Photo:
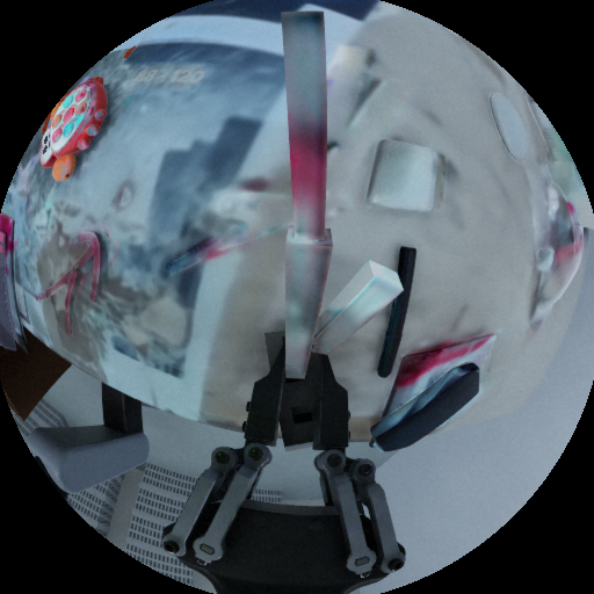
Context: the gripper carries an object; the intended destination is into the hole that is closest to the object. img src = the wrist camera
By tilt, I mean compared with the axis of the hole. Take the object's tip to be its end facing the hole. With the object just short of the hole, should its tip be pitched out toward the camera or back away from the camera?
Out toward the camera
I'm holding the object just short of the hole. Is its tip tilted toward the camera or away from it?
Away from the camera.
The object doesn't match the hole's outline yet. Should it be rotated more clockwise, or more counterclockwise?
It should be rotated more counterclockwise.
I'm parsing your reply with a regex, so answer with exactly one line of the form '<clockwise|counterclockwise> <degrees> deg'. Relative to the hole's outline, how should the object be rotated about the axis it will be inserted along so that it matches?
counterclockwise 14 deg
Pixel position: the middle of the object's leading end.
(295, 372)
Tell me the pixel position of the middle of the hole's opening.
(295, 374)
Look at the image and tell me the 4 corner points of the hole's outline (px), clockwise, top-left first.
(282, 368), (304, 365), (307, 379), (285, 383)
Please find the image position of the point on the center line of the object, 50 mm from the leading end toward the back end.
(297, 328)
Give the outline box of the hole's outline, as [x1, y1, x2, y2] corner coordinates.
[282, 365, 307, 383]
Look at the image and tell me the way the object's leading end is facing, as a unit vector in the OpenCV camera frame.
[-0.02, 0.65, 0.76]
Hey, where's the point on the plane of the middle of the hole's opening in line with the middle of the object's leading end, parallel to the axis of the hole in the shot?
(295, 373)
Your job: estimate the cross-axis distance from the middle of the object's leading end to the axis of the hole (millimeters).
0.5 mm
